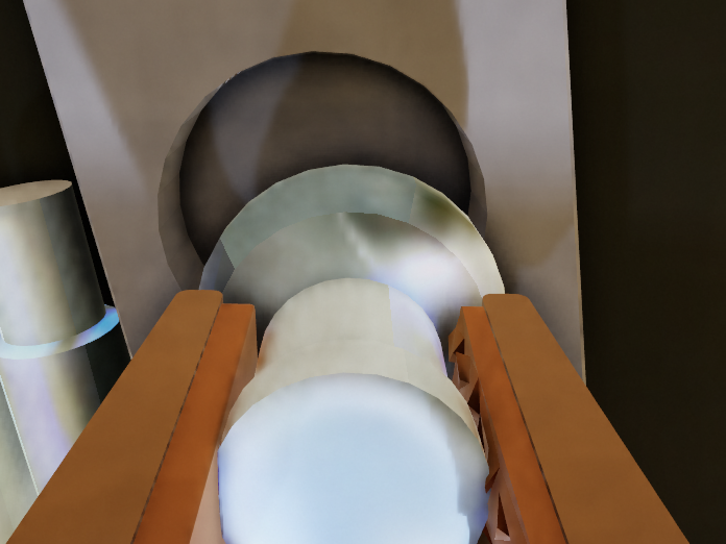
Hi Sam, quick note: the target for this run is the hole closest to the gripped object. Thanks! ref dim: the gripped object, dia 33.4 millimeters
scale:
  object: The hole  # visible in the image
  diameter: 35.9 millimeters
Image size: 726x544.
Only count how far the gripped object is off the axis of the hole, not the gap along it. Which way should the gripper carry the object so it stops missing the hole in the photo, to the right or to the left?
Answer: It should carry it to the left.

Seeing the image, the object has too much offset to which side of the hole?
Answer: The right

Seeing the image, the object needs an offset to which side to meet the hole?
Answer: The left

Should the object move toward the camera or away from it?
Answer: toward

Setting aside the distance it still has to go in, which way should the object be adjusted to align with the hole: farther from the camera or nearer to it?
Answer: Nearer

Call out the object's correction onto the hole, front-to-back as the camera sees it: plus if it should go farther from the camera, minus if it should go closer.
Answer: -10.1 mm
